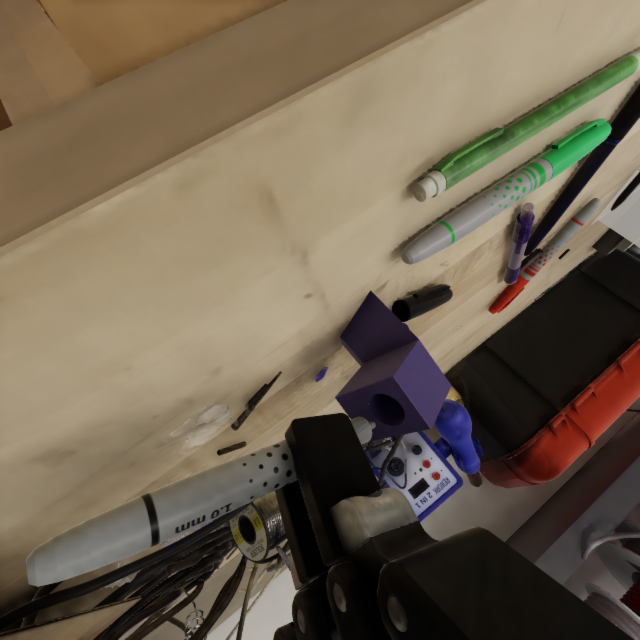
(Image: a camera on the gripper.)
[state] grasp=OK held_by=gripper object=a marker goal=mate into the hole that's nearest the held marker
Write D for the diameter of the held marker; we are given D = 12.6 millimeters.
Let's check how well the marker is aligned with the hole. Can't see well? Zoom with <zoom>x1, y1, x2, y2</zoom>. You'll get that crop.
<zoom>350, 370, 450, 470</zoom>
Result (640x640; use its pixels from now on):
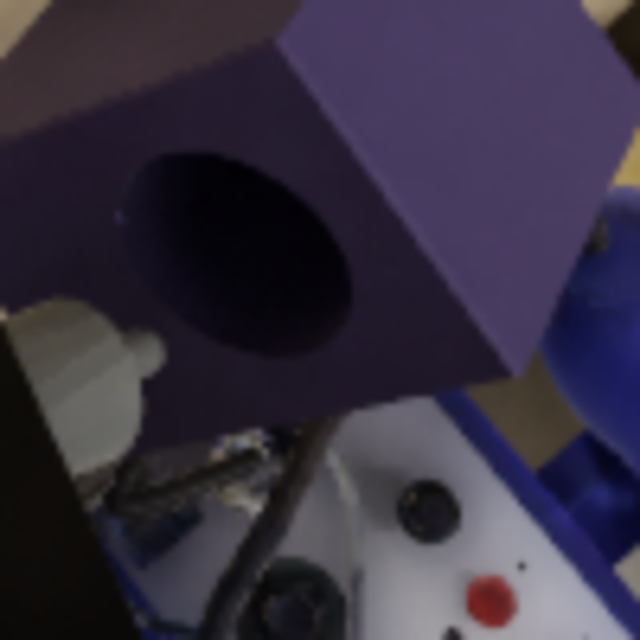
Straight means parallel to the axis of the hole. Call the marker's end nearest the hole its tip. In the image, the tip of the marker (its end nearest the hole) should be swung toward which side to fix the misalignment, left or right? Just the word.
left
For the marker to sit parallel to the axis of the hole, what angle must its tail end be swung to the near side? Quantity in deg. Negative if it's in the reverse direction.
-9
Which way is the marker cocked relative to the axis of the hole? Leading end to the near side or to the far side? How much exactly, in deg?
9° to the far side
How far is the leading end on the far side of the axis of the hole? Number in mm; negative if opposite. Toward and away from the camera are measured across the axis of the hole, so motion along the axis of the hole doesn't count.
1
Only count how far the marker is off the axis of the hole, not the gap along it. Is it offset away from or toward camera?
Away
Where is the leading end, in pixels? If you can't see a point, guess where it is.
(156, 346)
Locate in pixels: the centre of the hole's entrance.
(231, 255)
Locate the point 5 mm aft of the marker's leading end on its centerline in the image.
(99, 370)
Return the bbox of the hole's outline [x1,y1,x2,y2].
[118, 151, 352, 356]
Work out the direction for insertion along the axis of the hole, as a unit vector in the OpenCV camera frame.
[0.54, -0.44, 0.72]
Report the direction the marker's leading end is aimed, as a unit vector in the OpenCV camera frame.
[0.77, -0.09, 0.64]
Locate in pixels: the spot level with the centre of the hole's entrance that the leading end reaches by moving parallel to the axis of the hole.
(215, 256)
